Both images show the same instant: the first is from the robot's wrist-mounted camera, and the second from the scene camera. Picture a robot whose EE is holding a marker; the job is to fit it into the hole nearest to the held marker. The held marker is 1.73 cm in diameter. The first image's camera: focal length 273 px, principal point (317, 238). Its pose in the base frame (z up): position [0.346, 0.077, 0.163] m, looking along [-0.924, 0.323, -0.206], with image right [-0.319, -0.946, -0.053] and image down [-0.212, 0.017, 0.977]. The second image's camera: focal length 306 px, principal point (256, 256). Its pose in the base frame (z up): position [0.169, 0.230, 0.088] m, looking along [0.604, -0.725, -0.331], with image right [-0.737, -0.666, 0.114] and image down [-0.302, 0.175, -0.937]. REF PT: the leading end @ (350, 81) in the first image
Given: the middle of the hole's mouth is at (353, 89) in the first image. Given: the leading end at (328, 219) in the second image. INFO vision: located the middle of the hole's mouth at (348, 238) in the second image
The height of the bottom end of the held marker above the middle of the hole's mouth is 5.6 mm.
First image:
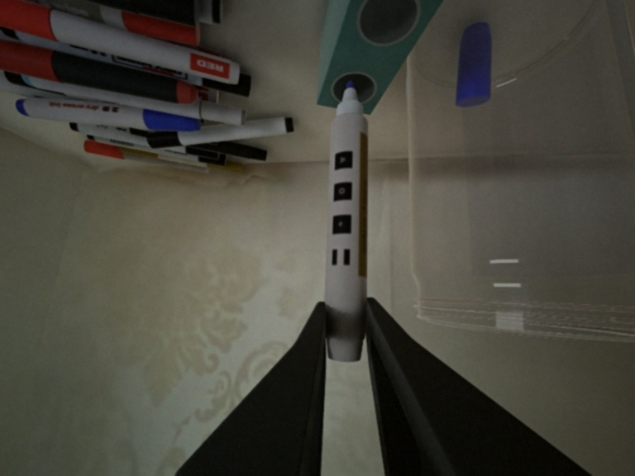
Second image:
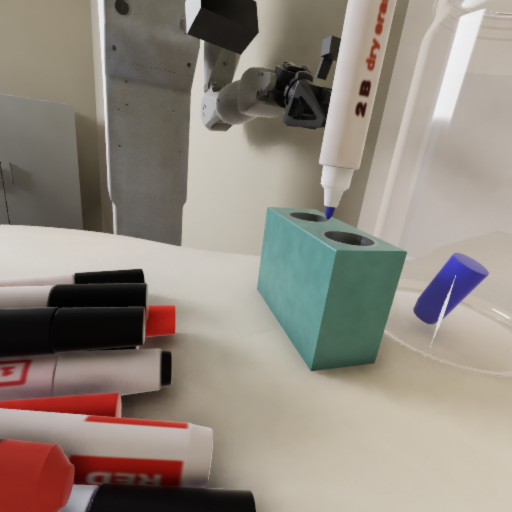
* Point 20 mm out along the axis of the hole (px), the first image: (352, 123)
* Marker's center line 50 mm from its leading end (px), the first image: (348, 177)
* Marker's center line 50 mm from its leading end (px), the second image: (352, 98)
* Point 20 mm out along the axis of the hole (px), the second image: (359, 192)
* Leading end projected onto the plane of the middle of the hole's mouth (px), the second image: (325, 230)
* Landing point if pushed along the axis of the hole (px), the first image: (350, 71)
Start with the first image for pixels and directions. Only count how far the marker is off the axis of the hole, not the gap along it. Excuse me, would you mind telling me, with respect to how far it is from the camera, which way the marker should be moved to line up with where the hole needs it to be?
Farther from the camera
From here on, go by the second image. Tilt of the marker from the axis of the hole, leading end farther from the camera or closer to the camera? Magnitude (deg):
0 degrees
